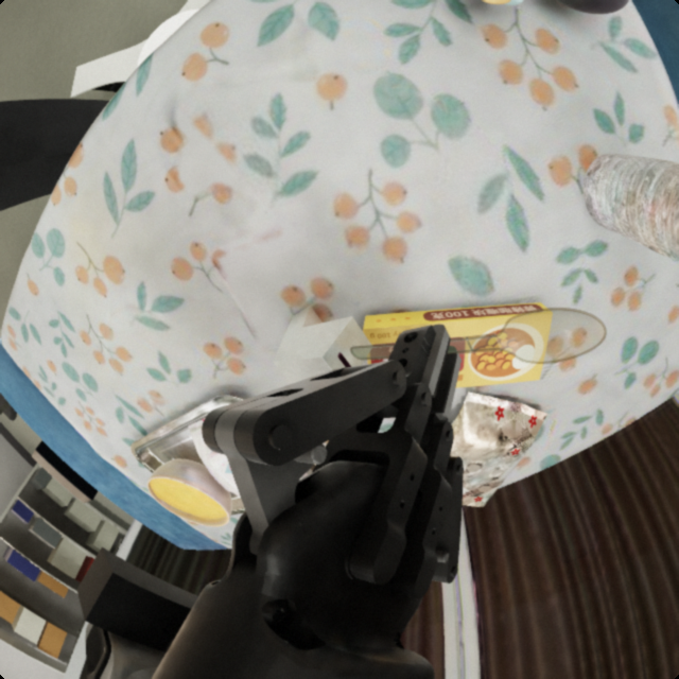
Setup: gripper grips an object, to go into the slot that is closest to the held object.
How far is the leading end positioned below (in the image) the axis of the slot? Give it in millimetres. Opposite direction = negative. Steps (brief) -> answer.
Leading end at (352, 353), slot at (345, 362)
Gap along the axis ≈ 0.2 mm
Pushed straight in, it lands at (351, 353)
Its miss has a component of 8.4 px up in the image
Scale that way ≈ 1.76 px/mm
Offset = 8.4 / 1.76 = 4.8 mm
Final answer: -4.8
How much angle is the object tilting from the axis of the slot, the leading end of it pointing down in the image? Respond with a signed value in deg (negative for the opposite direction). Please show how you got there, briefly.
Leading end at (352, 353)
50 mm back along its center line: (426, 347)
If it were straight, that would be at (425, 345)
The difference has a component of 1.8 px down in the image
At about 2.1 px/mm, that's 1.8 / 2.1 = 0.9 mm
Its tail end leans asin(0.9 / 50) = 1° that way, so its leading end points up in the image
Final answer: -1
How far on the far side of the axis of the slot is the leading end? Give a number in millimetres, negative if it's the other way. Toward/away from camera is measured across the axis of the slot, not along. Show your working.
Leading end at (352, 353), slot at (345, 362)
Gap along the axis ≈ 0.2 mm
Pushed straight in, it lands at (351, 353)
Its miss has a component of 7.2 px farther from the camera
Scale that way ≈ 1.26 px/mm
Offset = 7.2 / 1.26 = 5.7 mm
Final answer: +5.7
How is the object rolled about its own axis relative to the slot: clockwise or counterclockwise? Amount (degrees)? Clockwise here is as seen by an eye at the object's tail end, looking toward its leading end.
Counterclockwise, 3°
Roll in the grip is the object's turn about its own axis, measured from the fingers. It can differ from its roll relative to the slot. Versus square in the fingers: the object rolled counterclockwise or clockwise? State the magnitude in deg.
Counterclockwise, 1°
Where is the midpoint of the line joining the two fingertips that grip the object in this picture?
(430, 354)
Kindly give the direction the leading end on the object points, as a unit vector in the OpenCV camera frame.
[-0.68, 0.09, 0.72]
